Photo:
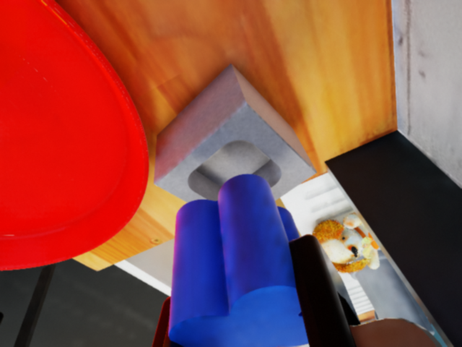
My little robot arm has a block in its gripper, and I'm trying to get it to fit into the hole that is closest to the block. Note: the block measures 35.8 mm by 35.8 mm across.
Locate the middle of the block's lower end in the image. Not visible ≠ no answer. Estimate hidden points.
(236, 220)

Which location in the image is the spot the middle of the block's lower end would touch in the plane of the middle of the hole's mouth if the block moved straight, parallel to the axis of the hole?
(224, 166)

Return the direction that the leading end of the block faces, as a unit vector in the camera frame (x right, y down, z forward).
[-0.11, -0.61, 0.79]

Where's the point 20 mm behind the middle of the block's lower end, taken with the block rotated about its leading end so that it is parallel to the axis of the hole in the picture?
(246, 271)

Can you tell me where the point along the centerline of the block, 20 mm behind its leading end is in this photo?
(243, 268)

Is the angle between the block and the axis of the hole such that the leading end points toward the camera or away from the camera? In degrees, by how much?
5.6 deg away

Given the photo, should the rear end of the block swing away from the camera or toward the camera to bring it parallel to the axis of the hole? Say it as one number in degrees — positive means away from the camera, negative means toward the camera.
5.6

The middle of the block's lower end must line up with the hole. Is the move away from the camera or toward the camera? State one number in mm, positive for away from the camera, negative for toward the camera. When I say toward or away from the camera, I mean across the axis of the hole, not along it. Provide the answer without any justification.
9

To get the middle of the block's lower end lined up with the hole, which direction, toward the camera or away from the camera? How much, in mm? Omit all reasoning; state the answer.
9 mm away

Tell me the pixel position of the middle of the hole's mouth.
(235, 178)

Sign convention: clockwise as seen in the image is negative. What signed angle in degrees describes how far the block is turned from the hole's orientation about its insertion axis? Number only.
-10.5

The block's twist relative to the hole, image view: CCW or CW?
CW

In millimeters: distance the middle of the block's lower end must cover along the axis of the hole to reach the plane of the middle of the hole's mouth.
30 mm

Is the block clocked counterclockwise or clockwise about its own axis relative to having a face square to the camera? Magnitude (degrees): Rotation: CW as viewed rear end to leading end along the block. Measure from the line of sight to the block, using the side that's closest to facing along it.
25.2 deg counterclockwise

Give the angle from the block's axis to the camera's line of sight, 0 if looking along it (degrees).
47.5
